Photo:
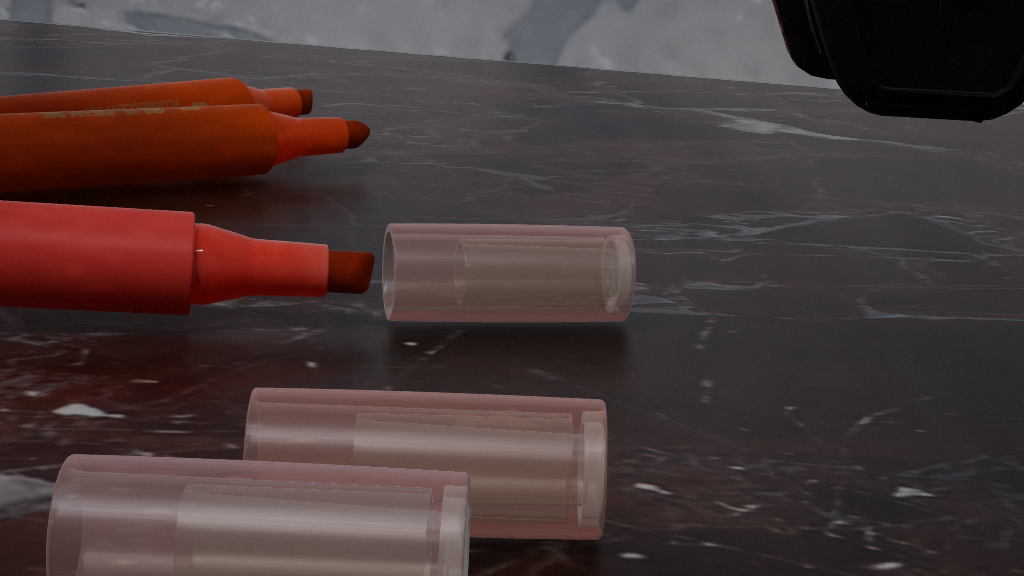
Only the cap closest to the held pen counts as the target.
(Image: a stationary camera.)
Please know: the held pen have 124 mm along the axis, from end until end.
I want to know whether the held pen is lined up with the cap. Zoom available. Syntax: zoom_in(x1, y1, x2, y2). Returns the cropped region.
zoom_in(200, 150, 430, 380)
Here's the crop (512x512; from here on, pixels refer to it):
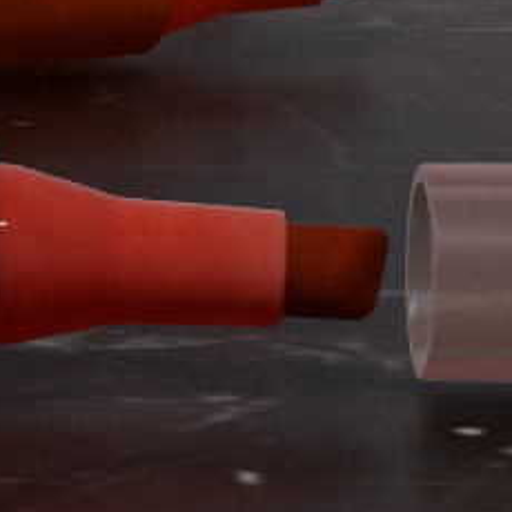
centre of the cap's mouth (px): (419, 271)
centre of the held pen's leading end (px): (387, 274)
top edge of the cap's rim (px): (419, 185)
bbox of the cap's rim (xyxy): [408, 186, 431, 357]
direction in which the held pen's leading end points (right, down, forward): [0.98, 0.05, 0.21]
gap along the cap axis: 2.4 mm
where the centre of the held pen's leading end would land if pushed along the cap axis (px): (423, 274)
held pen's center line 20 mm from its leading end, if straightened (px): (78, 273)
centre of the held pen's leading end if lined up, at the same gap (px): (383, 271)
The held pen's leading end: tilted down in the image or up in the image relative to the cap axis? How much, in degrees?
down, 2.8°
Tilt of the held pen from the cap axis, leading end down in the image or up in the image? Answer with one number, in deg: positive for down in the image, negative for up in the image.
2.8
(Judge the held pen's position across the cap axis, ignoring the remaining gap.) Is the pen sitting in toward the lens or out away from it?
in
